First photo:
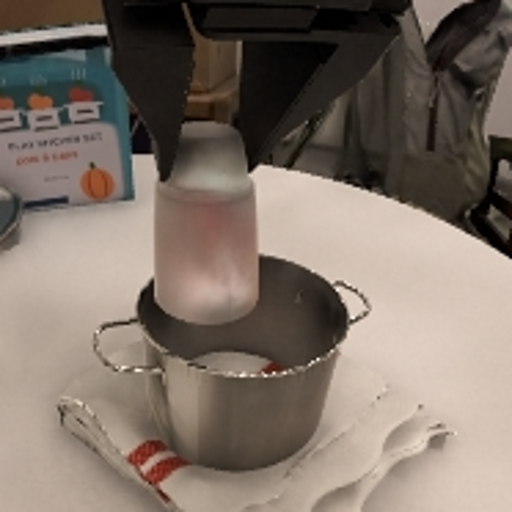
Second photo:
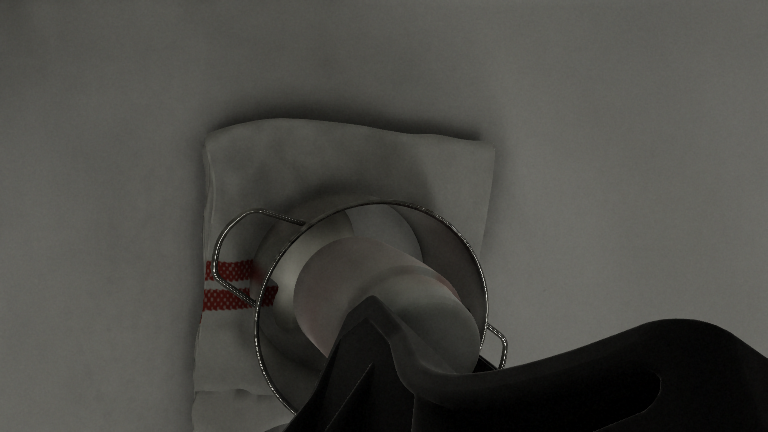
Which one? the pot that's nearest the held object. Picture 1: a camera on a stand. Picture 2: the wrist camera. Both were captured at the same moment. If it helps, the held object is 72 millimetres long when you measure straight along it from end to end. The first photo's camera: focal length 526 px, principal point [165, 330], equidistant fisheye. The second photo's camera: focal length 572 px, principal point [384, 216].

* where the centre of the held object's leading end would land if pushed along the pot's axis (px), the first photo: [205, 304]
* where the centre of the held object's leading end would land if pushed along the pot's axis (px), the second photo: [350, 291]
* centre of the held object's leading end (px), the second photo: [354, 295]
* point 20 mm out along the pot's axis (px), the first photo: [245, 265]
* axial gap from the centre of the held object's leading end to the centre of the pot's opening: 6 mm
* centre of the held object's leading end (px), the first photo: [206, 293]
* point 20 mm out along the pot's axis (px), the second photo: [394, 337]
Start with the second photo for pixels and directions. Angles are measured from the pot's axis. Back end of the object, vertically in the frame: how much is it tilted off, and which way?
2°, down
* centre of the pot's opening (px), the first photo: [243, 304]
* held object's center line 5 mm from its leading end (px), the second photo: [357, 299]
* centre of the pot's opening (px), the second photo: [377, 321]
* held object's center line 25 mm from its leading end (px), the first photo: [207, 243]
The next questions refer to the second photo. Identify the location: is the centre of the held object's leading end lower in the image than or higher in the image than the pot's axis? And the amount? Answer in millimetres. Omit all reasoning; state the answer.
higher, 13 mm
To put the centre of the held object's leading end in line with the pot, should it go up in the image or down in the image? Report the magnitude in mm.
down, 13 mm
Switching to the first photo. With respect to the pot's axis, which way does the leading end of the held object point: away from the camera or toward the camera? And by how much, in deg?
away, 2°
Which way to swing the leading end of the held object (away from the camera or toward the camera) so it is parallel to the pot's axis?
toward
